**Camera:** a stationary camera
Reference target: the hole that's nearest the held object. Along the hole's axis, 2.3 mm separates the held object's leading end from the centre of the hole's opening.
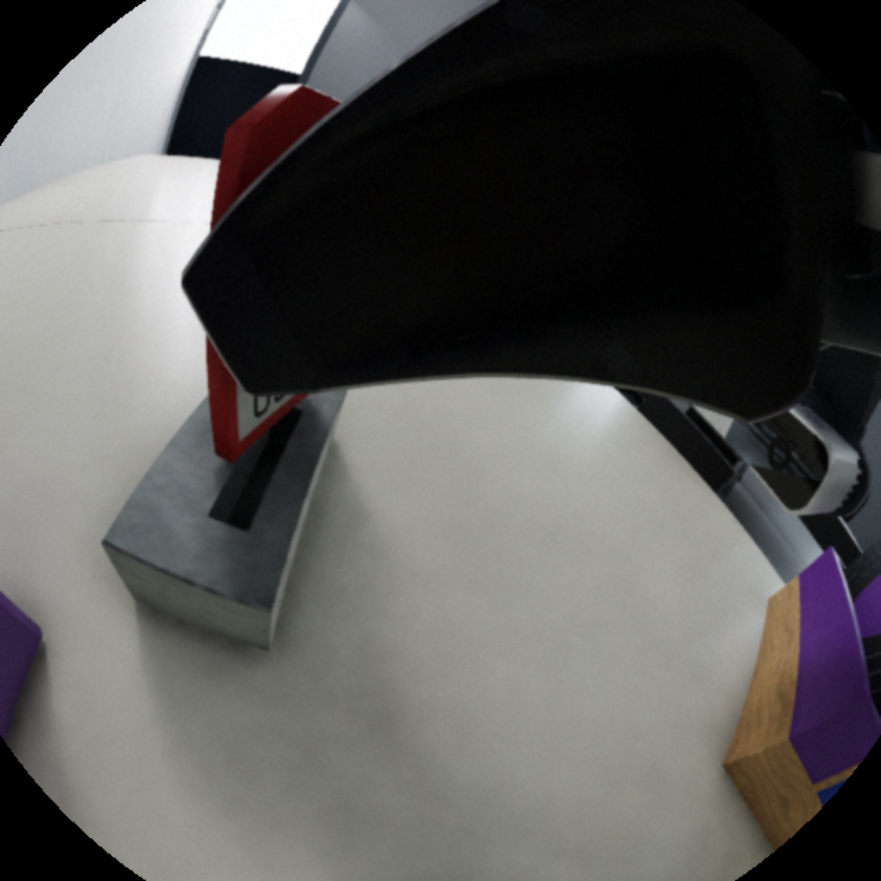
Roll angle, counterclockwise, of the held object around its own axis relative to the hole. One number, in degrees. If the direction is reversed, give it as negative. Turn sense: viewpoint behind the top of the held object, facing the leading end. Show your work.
Across its leading end, its midline runs from [263, 413] to [279, 420]
Matched to the hole, that would run from [262, 414] to [281, 419]
So it's rolled about 15° clockwise
Answer: -15
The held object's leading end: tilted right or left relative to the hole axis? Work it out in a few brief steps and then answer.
Leading end at [271, 416]
50 mm back along its center line: [296, 194]
If it were straight, that would be at [325, 201]
The difference has a component of 30.0 px left
At about 5.45 px/mm, that's 30.0 / 5.45 = 5.5 mm
Its top leans asin(5.5 / 50) = 6° that way, so its leading end points right
Answer: Right
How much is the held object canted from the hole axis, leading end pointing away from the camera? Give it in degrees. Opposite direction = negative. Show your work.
If it were straight, the held object would be seen about 50° from end-on
It's seen about 53° from end-on
Its top leans 53 - 50 = 3° away from the camera, so its leading end points towards the camera
Answer: -3
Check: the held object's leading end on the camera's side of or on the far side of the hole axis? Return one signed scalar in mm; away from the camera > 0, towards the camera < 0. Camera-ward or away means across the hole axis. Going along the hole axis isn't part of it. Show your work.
Leading end at [271, 416], hole at [261, 454]
Gap along the axis ≈ 2.3 mm
Pushed straight in, it lands at [270, 423]
Its miss has a component of 31.7 px away from the camera
Scale that way ≈ 2.96 px/mm
Offset = 31.7 / 2.96 = 10.7 mm
Answer: 10.7
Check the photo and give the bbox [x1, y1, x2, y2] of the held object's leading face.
[214, 381, 317, 464]
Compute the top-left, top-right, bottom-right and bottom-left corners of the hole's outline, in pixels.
[274, 400], [303, 410], [248, 531], [207, 516]
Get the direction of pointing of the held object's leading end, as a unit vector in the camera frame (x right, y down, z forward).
[-0.29, 0.76, 0.59]
